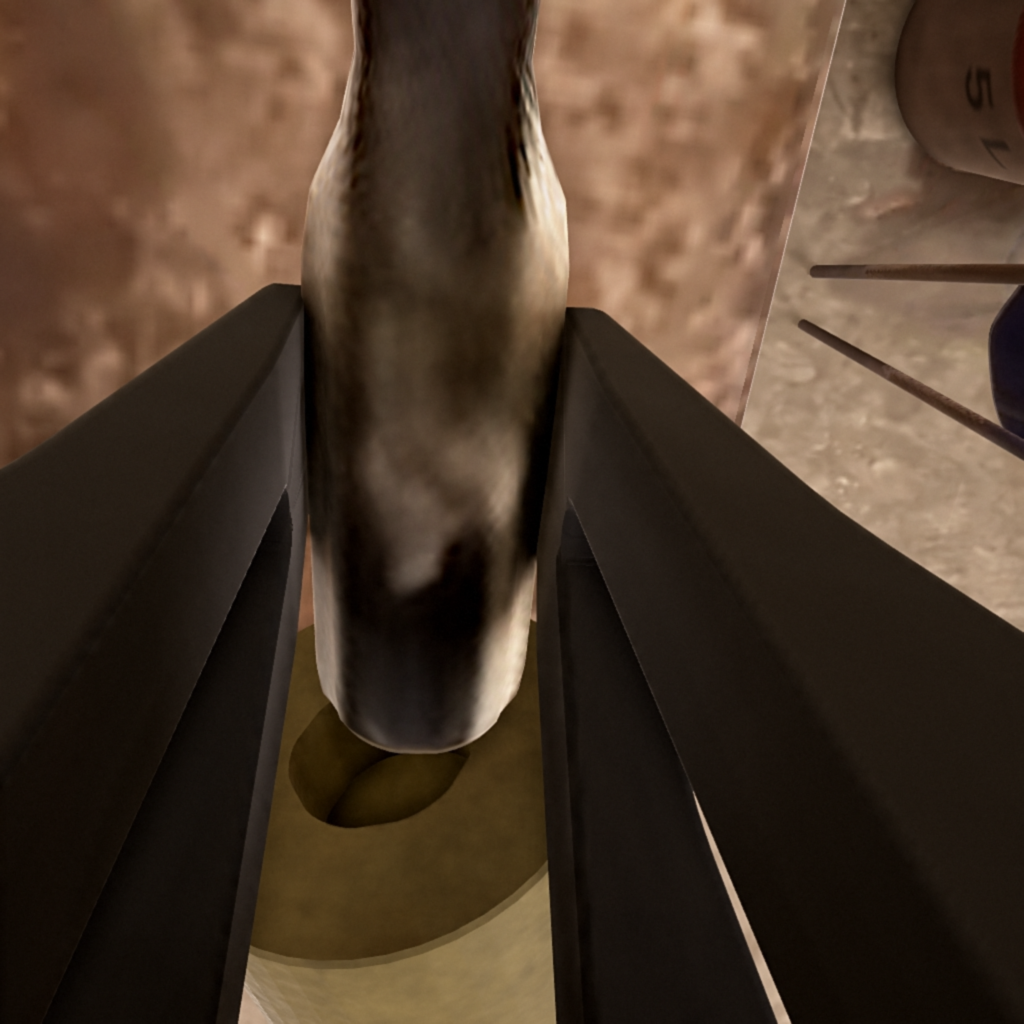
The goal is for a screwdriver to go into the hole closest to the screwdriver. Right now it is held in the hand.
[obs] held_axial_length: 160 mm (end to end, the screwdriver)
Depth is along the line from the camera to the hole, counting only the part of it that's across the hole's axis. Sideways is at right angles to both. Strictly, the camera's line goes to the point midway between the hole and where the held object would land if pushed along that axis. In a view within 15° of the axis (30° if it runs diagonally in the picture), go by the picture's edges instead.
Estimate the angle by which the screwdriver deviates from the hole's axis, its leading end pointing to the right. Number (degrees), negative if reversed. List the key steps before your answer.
Leading end at (420, 701)
50 mm back along its center line: (434, 124)
If it were straight, that would be at (232, 146)
The difference has a component of 196.6 px to the right
At about 16.33 px/mm, that's 196.6 / 16.33 = 12.0 mm
Its rear end leans asin(12.0 / 50) = 14° that way, so its leading end points to the left
Final answer: -14

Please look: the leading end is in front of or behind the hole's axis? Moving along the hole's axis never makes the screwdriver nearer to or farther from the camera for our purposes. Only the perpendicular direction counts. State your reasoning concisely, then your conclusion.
Leading end at (420, 701), hole at (381, 746)
Gap along the axis ≈ 12.9 mm
Pushed straight in, it lands at (449, 788)
Its miss has a component of 65.0 px toward the viewer
Scale that way ≈ 7.62 px/mm
Offset = 65.0 / 7.62 = 8.5 mm
Final answer: in front

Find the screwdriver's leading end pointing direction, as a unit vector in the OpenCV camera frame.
[-0.07, 0.82, 0.56]

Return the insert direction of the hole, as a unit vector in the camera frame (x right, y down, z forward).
[0.17, 0.78, 0.60]

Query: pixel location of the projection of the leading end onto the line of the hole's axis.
(348, 661)

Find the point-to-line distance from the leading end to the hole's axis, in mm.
9.9 mm
